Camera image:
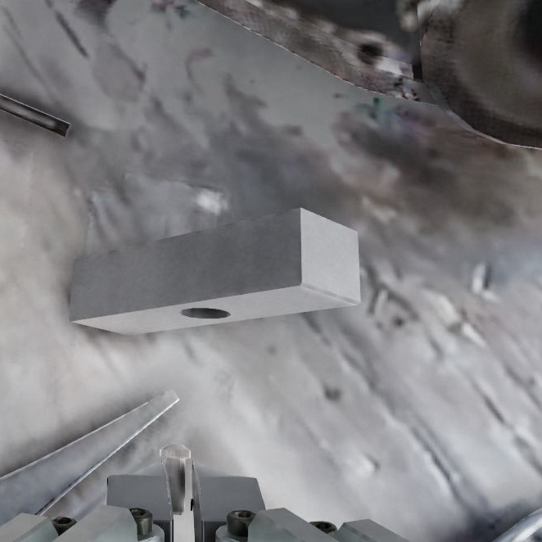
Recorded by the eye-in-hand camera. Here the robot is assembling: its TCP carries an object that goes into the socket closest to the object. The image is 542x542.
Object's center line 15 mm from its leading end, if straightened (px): (173, 510)
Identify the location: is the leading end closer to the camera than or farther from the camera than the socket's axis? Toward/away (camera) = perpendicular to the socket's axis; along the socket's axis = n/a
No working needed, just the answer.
Farther
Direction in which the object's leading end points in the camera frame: [0.04, -0.93, 0.36]
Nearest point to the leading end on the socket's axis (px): (202, 445)
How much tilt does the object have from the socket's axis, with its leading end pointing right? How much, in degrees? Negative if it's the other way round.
-1
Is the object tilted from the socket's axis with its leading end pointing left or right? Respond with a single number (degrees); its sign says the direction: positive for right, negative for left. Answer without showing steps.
-1
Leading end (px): (175, 444)
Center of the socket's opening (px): (204, 313)
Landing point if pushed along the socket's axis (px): (179, 314)
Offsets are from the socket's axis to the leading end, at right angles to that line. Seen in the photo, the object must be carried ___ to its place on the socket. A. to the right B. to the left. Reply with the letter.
A
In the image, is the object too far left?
Yes
